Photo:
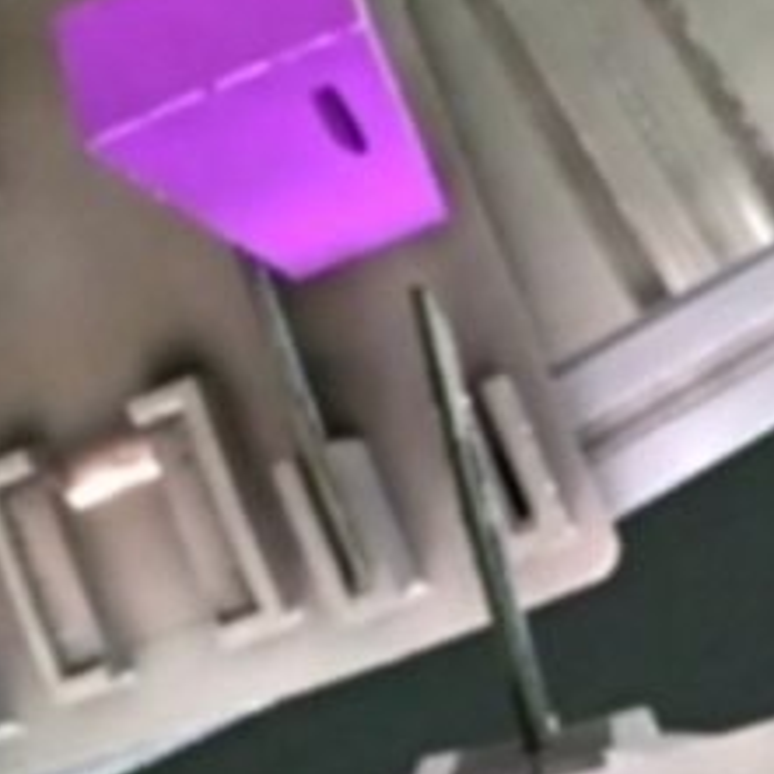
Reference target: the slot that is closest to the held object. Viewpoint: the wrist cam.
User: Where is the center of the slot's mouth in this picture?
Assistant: [341, 125]

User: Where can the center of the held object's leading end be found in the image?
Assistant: [430, 305]

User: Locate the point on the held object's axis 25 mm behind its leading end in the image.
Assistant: [472, 481]

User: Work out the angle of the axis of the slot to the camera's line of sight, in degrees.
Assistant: 69

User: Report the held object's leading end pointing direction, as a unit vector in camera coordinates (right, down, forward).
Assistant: [-0.25, -0.96, 0.13]

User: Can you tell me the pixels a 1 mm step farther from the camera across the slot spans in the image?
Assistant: 2.4

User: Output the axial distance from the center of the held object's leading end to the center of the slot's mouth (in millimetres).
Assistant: 30.7

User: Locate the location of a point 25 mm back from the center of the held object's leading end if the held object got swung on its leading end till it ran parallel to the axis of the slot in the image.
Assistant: [497, 473]

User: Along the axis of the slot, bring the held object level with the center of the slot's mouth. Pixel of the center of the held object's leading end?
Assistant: [357, 111]

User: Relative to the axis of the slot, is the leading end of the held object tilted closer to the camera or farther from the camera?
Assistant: Farther

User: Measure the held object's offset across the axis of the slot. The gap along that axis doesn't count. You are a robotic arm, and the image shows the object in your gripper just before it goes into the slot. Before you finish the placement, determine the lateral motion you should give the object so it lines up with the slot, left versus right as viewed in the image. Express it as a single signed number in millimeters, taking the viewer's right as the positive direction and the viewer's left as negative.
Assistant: -2.9 mm

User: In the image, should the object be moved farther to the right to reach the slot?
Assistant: No

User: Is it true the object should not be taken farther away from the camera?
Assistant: No

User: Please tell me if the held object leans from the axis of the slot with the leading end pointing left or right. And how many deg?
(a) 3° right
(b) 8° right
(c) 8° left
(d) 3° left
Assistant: b
